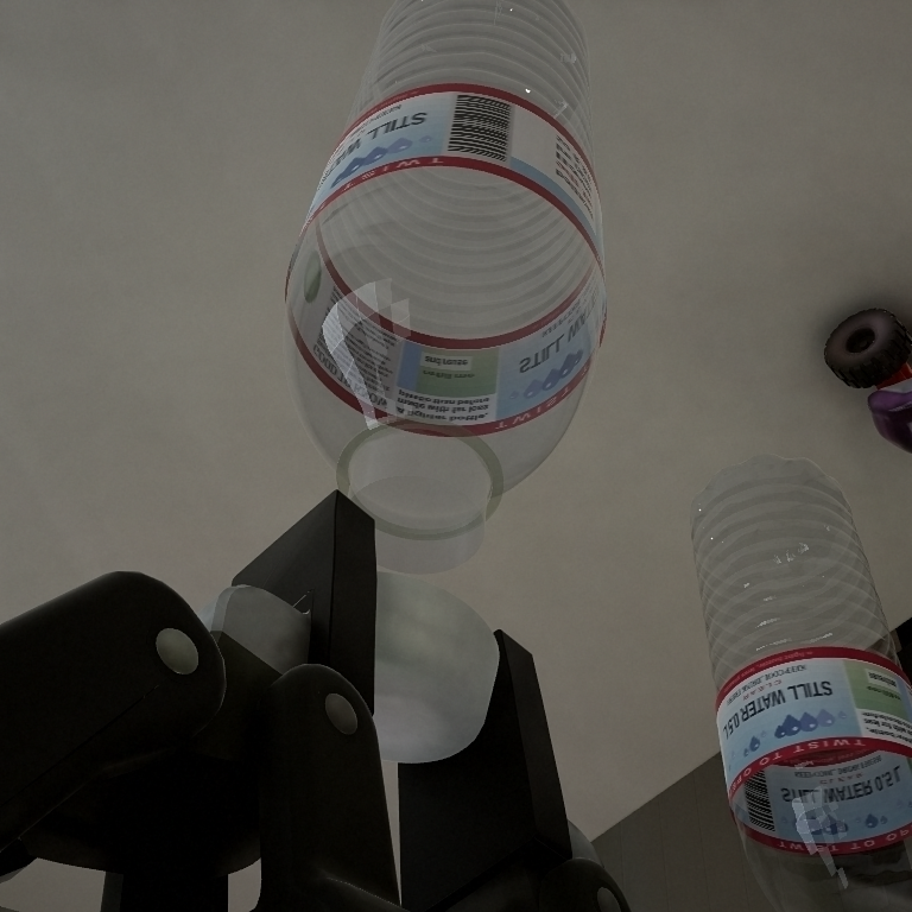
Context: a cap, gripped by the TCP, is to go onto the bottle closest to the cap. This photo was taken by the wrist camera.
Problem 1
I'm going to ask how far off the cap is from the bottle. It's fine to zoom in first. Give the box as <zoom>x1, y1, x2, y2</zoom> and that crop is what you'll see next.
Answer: <zoom>170, 300, 670, 800</zoom>
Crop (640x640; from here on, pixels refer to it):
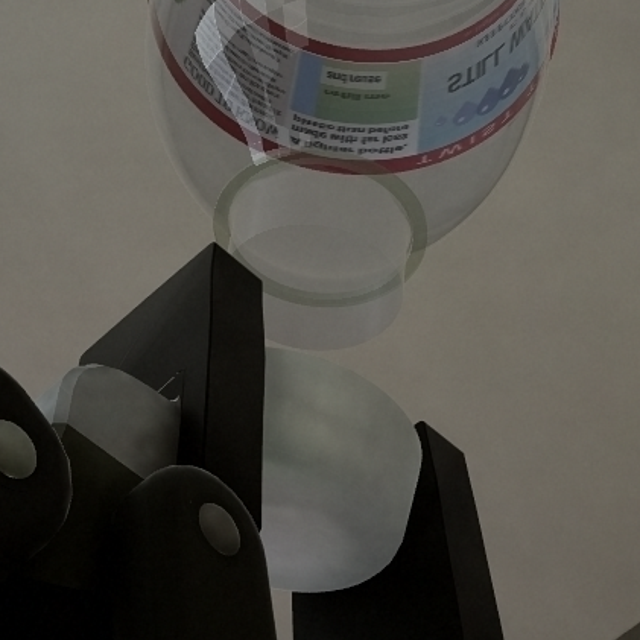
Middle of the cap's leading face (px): (291, 431)
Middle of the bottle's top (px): (312, 290)
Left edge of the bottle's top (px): (221, 278)
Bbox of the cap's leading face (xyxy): [163, 343, 422, 508]
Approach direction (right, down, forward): [0.06, -0.67, 0.74]
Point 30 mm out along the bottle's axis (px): (286, 494)
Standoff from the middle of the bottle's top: 25 mm
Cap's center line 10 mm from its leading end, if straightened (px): (280, 511)
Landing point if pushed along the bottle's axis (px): (313, 266)

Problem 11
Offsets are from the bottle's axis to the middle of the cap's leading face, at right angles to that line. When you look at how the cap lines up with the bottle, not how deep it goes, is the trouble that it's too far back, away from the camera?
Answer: No

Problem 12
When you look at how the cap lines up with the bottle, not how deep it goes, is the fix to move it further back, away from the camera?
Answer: Yes

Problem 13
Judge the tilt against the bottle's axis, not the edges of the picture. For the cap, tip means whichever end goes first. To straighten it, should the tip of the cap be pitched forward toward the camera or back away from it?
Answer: The tip should be pitched back away from the camera.

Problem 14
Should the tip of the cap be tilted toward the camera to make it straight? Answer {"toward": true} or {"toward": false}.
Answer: {"toward": false}

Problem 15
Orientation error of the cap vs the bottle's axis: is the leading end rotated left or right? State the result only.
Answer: Right

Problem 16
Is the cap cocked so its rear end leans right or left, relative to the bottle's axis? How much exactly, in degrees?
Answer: Left, 7.3°
